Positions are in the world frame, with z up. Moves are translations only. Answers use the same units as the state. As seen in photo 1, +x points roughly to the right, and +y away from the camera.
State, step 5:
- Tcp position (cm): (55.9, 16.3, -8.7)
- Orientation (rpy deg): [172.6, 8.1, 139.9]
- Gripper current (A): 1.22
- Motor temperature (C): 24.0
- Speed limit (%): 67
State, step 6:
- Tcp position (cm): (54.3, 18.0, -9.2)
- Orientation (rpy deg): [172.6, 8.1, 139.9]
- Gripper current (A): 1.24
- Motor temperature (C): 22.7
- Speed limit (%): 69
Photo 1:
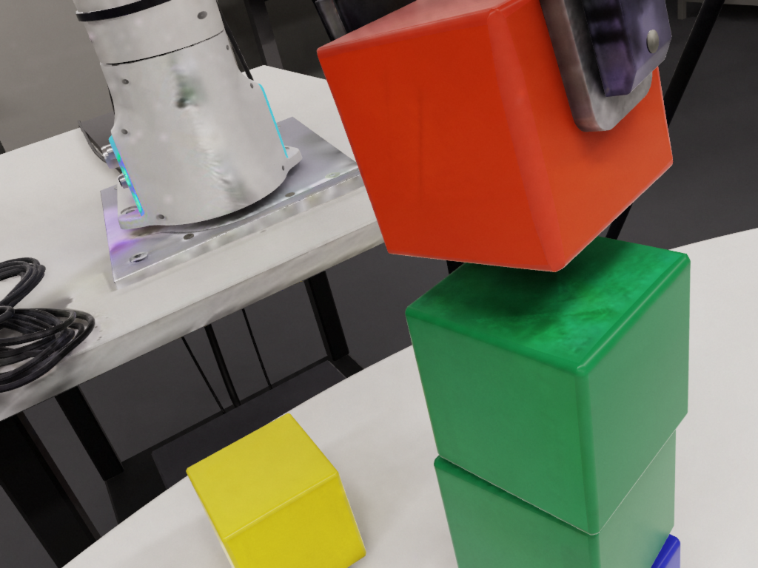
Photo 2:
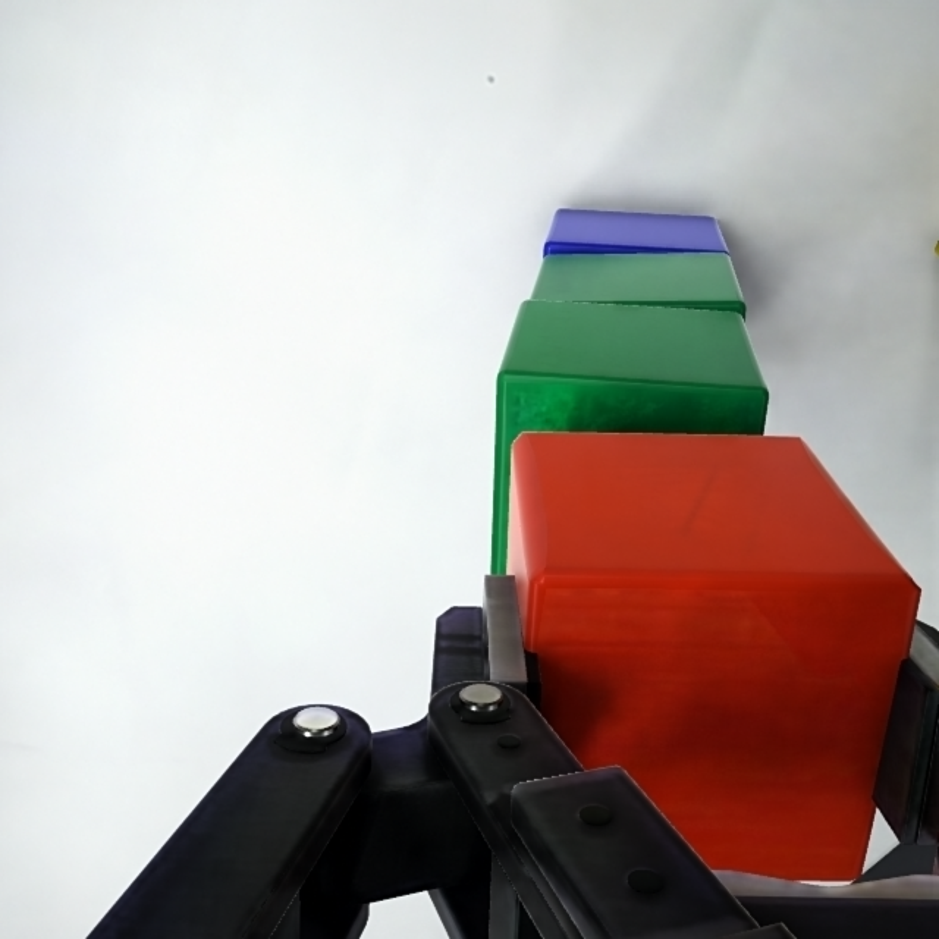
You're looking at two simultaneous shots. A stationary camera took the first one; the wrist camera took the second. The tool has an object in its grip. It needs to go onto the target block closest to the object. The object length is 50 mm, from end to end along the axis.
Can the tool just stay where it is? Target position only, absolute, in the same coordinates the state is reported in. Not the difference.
(54.3, 18.0, -9.2)

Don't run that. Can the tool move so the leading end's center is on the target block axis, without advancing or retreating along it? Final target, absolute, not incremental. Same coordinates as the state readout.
(54.5, 17.5, -9.2)

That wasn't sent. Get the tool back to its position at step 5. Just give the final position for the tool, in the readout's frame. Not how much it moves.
(55.9, 16.3, -8.7)
